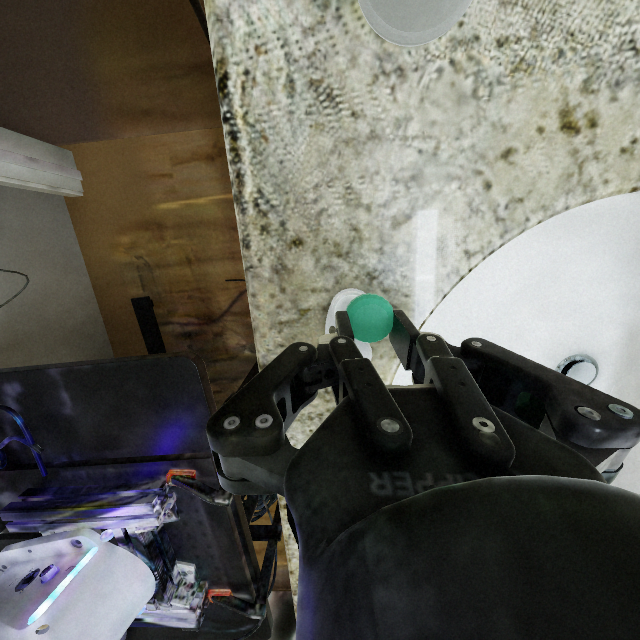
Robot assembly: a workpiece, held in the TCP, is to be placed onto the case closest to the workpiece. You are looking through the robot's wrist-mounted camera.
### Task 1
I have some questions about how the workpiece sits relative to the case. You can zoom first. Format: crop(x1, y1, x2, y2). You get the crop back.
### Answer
crop(290, 260, 420, 390)
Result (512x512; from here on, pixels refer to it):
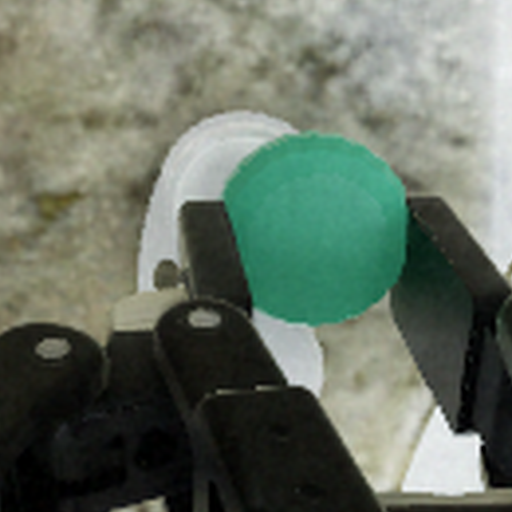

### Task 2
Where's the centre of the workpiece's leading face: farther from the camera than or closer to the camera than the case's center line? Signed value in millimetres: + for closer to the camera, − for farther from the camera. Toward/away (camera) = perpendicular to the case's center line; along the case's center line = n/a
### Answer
-4.5

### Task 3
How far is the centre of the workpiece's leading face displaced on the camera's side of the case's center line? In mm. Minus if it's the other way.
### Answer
-4.5

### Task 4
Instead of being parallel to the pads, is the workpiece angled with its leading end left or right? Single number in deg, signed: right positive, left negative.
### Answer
3

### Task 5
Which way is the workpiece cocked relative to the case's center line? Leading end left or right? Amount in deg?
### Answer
left, 1°

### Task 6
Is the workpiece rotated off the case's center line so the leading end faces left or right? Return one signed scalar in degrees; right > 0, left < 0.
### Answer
-1
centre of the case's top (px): (243, 205)
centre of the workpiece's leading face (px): (308, 225)
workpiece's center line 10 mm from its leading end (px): (317, 241)
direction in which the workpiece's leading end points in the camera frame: [0.05, -0.27, 0.96]
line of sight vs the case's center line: 15°
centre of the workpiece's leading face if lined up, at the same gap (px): (246, 218)
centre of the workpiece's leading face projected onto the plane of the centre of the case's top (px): (303, 212)
